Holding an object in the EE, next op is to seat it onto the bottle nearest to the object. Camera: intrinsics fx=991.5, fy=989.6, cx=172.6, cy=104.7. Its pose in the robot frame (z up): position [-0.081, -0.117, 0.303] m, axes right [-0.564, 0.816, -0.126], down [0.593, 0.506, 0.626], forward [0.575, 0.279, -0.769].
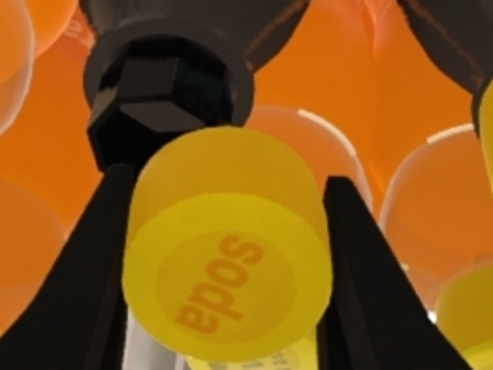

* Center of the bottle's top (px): (155, 148)
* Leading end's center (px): (226, 209)
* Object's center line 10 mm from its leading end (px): (226, 248)
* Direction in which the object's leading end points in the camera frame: [0.04, -0.45, 0.89]
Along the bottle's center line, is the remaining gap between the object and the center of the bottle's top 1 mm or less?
No
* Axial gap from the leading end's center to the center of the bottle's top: 1.5 cm
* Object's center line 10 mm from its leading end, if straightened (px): (220, 260)
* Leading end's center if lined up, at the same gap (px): (141, 214)
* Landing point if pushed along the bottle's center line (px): (234, 141)
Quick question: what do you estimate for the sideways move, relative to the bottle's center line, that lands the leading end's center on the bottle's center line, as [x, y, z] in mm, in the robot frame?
[9.4, -8.8, 0.0]
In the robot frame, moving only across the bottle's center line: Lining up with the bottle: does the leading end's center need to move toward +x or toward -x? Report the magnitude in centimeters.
+x, 0.9 cm
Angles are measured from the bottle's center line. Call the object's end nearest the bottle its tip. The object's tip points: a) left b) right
a
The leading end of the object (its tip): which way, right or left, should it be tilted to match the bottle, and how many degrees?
Right, 3.2°
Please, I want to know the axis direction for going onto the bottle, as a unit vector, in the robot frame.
[0.00, 0.00, -1.00]
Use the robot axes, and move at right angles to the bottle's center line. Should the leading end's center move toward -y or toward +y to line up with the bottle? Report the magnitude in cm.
-y, 0.9 cm
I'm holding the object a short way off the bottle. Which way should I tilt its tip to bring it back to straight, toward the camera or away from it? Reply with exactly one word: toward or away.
toward
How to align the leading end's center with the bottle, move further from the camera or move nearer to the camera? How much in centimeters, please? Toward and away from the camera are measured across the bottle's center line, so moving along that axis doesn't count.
Further, 0.4 cm
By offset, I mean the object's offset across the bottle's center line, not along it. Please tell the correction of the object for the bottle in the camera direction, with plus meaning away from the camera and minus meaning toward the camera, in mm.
+4 mm
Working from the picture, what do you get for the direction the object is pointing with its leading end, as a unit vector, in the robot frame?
[0.22, 0.06, -0.97]
